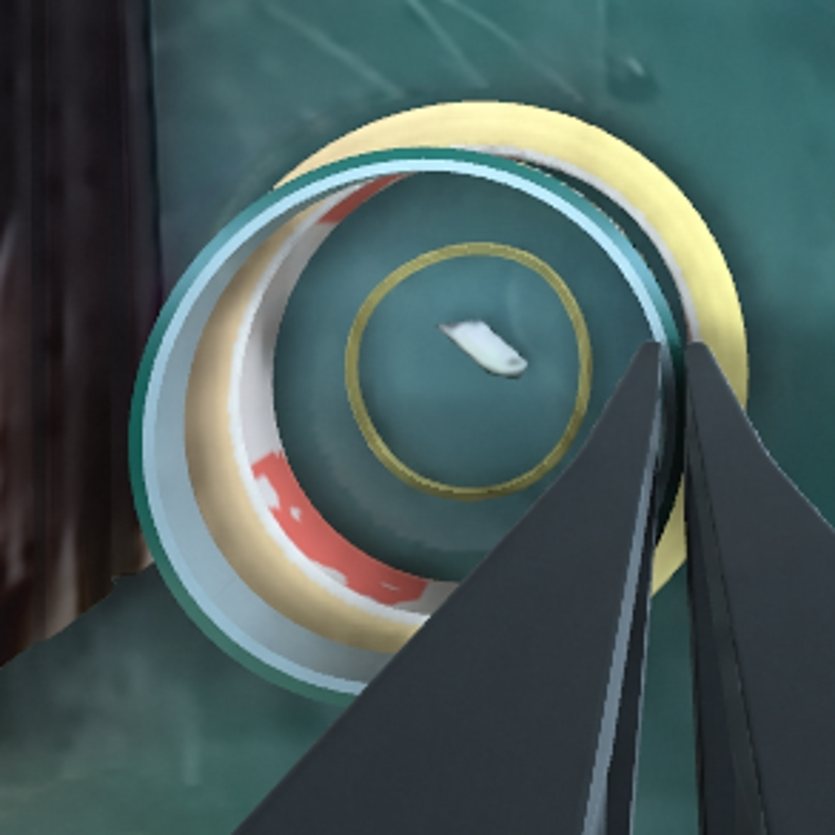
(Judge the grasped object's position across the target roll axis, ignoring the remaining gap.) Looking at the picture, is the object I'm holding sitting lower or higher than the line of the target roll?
lower

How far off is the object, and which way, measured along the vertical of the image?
3 mm toward the bottom

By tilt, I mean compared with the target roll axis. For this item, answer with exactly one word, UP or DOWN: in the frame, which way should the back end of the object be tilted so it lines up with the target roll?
UP

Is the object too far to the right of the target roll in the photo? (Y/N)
N
